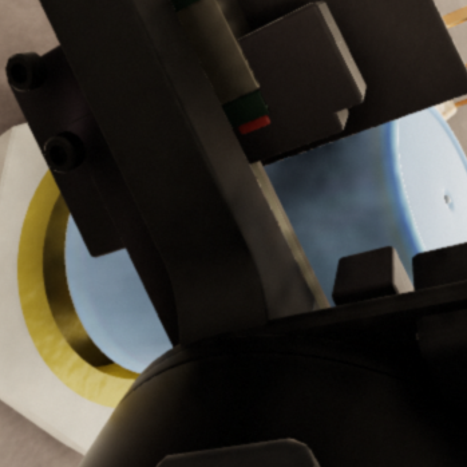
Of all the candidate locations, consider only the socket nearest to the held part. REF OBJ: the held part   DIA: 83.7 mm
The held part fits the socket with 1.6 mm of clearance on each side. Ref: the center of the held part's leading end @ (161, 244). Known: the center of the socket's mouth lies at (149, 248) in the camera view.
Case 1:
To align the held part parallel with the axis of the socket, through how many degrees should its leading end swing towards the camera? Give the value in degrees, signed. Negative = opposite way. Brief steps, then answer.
If it were straight, the held part would be seen about 34° from end-on
It's seen about 41° from end-on
Its rear end leans 41 - 34 = 7° away from the camera, so its leading end points towards the camera
Final answer: -7

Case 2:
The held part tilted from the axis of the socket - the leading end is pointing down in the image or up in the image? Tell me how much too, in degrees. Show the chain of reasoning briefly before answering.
Leading end at (161, 244)
50 mm back along its center line: (263, 228)
If it were straight, that would be at (253, 234)
The difference has a component of 4.3 px up in the image
At about 3.4 px/mm, that's 4.3 / 3.4 = 1.3 mm
Its rear end leans asin(1.3 / 50) = 1° that way, so its leading end points down in the image
Final answer: Down, 1 degree

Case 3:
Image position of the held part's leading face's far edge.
(232, 237)

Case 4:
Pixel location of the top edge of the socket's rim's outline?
(142, 141)

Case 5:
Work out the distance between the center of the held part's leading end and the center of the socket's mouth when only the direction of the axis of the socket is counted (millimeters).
8.7 mm

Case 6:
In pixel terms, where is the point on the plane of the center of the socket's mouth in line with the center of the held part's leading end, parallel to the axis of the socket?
(149, 246)

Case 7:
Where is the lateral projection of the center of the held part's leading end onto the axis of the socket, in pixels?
(162, 247)
